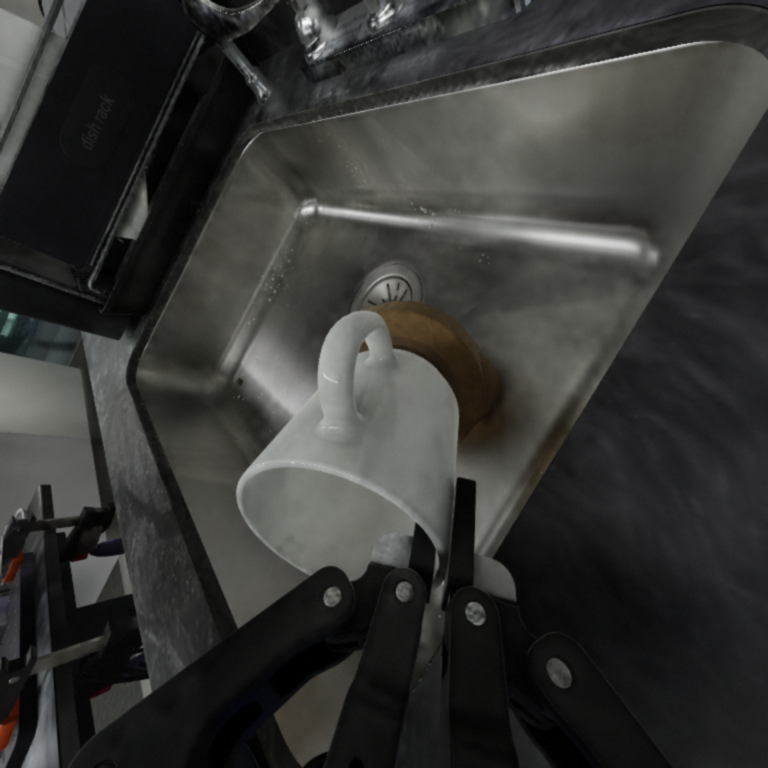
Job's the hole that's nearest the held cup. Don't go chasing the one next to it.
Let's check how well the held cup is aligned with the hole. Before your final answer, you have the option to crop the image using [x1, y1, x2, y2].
[200, 210, 590, 600]
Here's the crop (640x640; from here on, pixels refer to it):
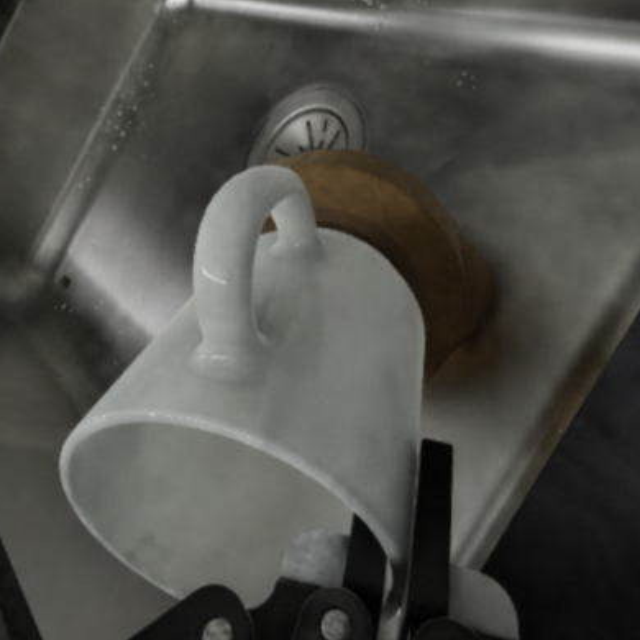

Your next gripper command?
Tilt the held cup's back end 6 deg closer to the camera, pivoting on its leading end. Shift the held cup 18.4 mm farther from the camera. Then guide it straight in.
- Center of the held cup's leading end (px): (321, 306)
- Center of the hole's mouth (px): (321, 302)
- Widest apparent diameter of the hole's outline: 171 px
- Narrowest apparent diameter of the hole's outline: 145 px
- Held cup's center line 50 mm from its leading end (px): (278, 407)
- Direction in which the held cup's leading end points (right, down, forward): [0.27, -0.54, 0.80]
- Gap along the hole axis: 32.6 mm
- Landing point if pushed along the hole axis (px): (337, 268)
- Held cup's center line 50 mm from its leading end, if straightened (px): (283, 394)
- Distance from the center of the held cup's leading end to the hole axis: 18.4 mm
